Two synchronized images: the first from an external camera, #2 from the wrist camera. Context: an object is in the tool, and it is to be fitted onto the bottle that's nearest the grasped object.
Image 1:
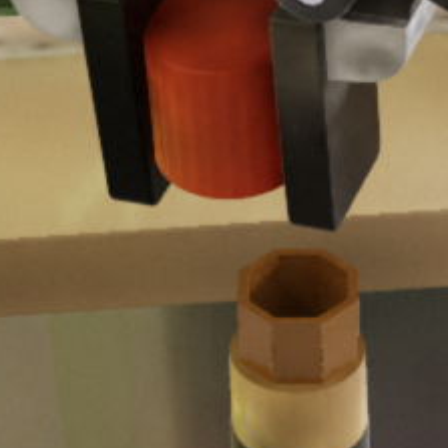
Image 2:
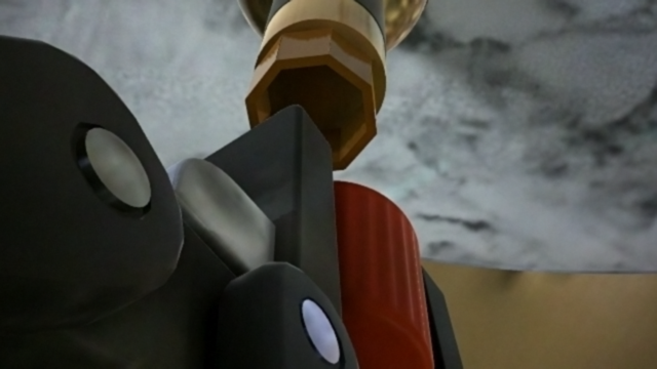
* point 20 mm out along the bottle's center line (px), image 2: (302, 188)
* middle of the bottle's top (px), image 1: (296, 285)

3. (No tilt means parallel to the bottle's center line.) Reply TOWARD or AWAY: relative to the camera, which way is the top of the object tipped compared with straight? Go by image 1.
TOWARD

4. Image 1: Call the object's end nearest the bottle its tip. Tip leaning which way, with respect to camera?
Away from the camera.
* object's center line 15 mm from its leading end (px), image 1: (223, 65)
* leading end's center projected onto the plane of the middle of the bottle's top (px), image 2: (332, 184)
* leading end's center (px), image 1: (233, 148)
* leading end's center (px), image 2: (327, 264)
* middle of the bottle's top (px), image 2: (311, 117)
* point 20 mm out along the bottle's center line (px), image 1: (293, 175)
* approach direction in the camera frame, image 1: [0.01, 0.77, 0.64]
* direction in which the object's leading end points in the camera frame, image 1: [0.06, 0.73, 0.69]
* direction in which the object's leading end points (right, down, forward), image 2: [-0.05, -0.46, 0.89]
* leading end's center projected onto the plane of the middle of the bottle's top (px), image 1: (238, 257)

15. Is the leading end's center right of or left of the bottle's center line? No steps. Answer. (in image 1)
left

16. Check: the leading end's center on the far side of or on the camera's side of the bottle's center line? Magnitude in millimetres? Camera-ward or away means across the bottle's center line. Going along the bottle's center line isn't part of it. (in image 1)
7 mm to the far side
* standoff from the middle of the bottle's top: 20 mm
